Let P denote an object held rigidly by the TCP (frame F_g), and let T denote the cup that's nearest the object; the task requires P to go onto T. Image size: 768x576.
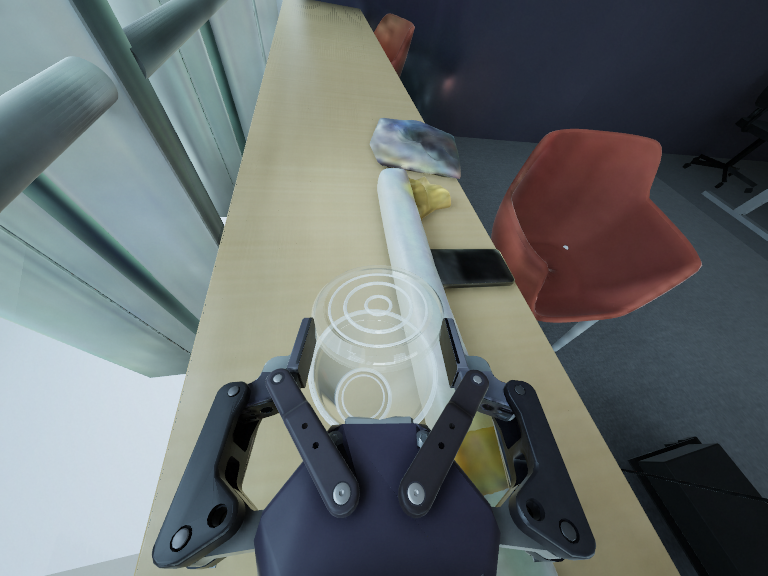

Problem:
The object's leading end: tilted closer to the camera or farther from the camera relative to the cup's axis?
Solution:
Closer
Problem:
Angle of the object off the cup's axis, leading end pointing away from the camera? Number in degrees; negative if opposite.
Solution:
-11
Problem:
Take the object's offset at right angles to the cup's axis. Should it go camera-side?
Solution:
Yes.
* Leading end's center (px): (378,312)
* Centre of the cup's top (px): (375,365)
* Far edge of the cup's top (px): (391,311)
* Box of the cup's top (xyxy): [307, 308, 438, 441]
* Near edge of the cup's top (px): (354,438)
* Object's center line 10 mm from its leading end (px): (378,303)
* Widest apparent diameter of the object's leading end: 132 px
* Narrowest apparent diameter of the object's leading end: 101 px
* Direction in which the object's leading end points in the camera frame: [-0.02, 0.73, 0.68]
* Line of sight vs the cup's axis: 18°
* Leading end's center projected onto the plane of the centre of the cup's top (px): (376,321)
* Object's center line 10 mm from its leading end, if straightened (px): (380,305)
